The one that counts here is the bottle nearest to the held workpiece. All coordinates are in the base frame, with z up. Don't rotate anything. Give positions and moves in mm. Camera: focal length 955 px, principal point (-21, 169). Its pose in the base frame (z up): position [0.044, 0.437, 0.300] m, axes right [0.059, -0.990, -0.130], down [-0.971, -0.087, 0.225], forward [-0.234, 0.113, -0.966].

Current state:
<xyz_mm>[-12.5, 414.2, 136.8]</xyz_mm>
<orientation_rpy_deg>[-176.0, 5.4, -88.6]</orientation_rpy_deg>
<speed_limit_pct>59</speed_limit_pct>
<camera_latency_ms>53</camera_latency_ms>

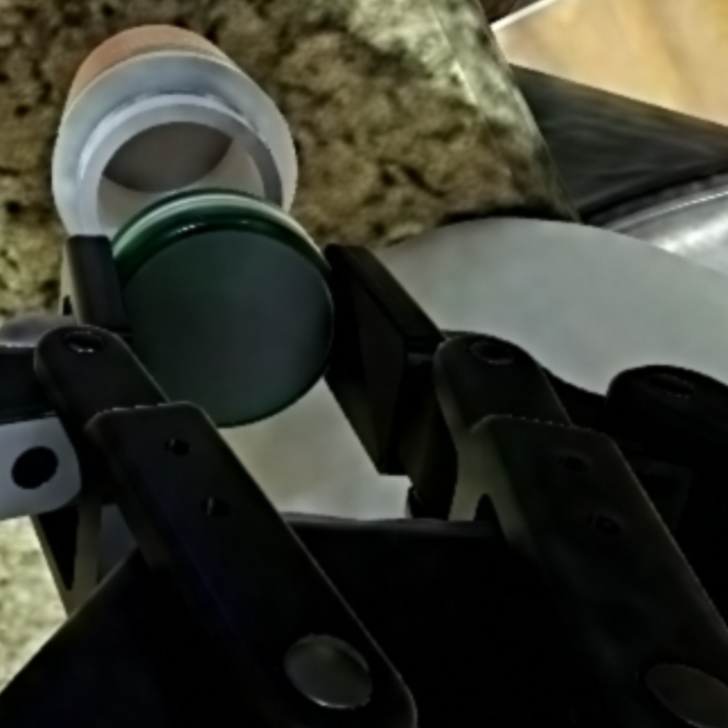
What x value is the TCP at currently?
-12.5 mm

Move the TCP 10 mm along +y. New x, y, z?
[-12.5, 424.2, 136.8]

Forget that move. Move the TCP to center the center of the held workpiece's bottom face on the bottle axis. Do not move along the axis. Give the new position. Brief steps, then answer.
Now at [-12.5, 414.2, 136.8]
Move by [12.2, 5.0, 0.0]
x: -12.5 + 12.2 = -0.3
y: 414.2 + 5.0 = 419.2
z: 136.8 + 0.0 = 136.8
=> [-0.3, 419.2, 136.8]
